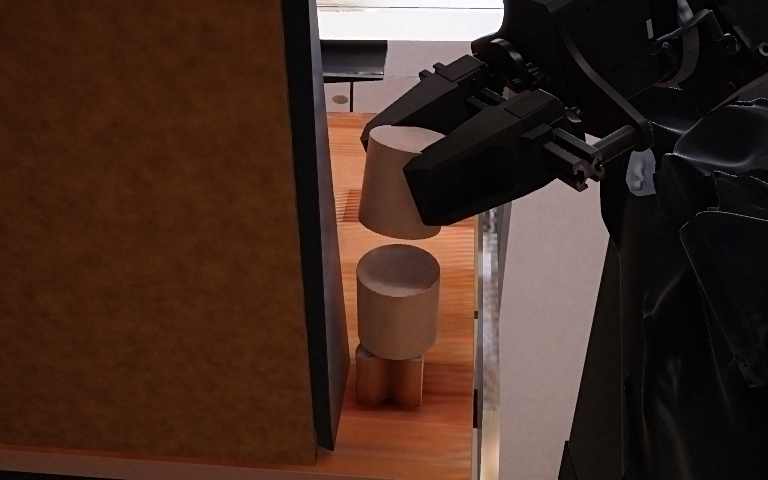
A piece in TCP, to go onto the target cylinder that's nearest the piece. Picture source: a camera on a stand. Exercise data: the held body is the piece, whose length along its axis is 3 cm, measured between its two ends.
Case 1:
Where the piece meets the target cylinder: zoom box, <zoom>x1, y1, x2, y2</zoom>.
<zoom>260, 50, 550, 340</zoom>
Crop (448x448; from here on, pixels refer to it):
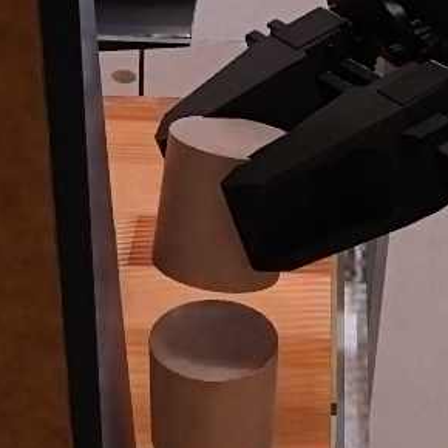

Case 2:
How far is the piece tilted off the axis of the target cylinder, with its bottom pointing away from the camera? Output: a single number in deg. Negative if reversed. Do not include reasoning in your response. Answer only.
-13

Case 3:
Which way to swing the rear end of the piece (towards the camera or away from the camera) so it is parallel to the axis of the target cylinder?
Towards

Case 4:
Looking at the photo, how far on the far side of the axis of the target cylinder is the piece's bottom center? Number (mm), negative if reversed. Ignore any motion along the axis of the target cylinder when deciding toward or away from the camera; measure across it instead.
6

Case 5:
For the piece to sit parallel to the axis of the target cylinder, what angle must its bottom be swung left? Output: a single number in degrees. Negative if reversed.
-8

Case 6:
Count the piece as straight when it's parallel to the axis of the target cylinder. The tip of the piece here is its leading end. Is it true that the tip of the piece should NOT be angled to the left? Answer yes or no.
yes
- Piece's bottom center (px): (215, 265)
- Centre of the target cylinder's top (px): (213, 338)
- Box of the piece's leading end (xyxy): [151, 240, 278, 293]
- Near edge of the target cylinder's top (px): (213, 381)
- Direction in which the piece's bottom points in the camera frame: [-0.14, 0.90, 0.41]
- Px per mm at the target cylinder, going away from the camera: 2.8
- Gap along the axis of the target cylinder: 16 mm
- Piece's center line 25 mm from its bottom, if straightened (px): (216, 168)
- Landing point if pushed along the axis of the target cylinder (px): (214, 322)
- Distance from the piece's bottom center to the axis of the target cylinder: 6 mm
